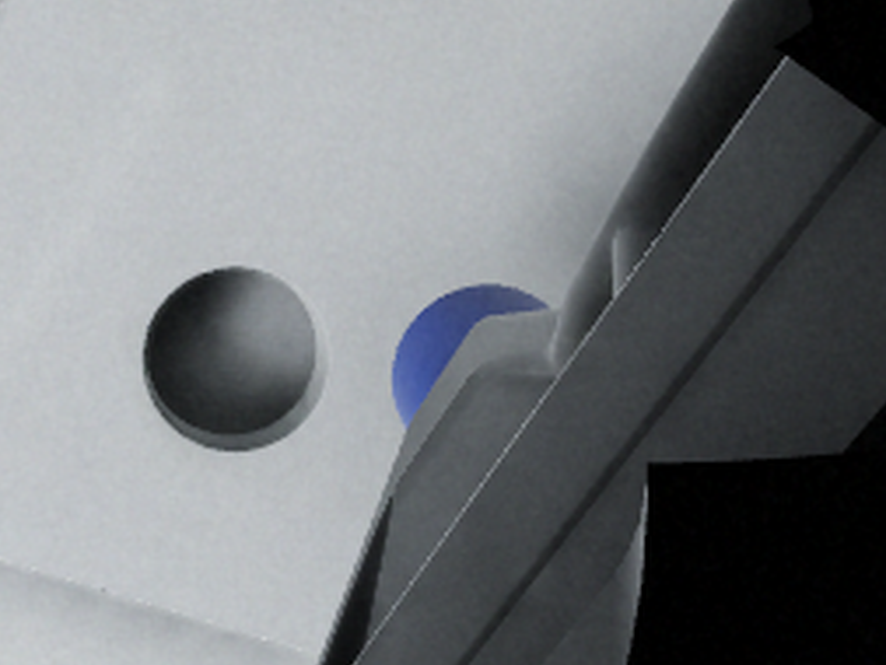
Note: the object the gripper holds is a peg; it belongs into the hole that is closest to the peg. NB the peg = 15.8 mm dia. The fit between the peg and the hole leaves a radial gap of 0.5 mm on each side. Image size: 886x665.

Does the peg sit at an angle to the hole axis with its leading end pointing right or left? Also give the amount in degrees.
Unclear from this view: probably between 46° left and 13° right. A closer look or another angle would help.

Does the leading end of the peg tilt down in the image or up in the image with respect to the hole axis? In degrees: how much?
Unclear from this view: probably between 28° up and 30° down. I'd look again from closer, or from another side.
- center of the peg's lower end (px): (484, 375)
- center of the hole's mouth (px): (236, 359)
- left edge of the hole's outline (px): (143, 359)
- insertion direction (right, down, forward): [-0.10, -0.01, 0.99]
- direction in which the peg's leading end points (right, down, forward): [-0.11, -0.18, 0.98]

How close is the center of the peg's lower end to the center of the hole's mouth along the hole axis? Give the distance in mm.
Hard to tell when looking along the axis: probably 9 to 29 mm. A look from the side would help.
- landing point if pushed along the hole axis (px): (448, 357)
